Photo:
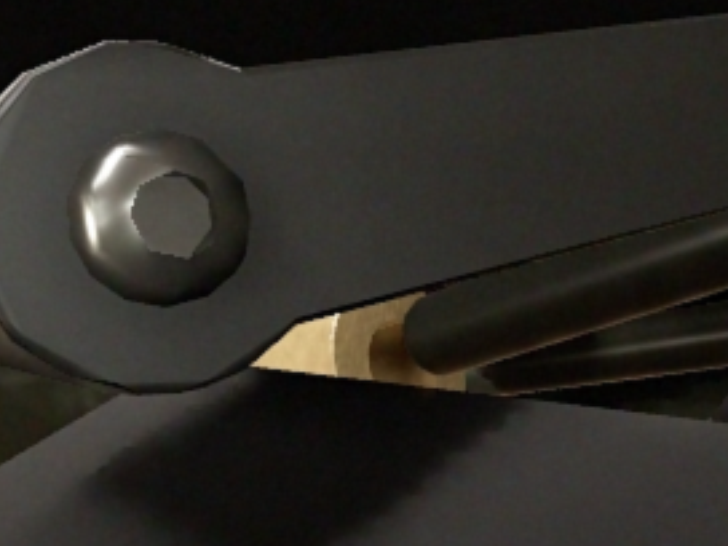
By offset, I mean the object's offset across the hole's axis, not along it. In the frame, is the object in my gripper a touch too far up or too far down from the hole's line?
up

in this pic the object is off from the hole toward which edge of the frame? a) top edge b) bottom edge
a

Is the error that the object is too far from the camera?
No

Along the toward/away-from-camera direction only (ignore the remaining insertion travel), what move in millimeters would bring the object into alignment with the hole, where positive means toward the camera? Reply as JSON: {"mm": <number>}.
{"mm": -1.8}

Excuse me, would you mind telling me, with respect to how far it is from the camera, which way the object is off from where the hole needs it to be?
Too near the camera
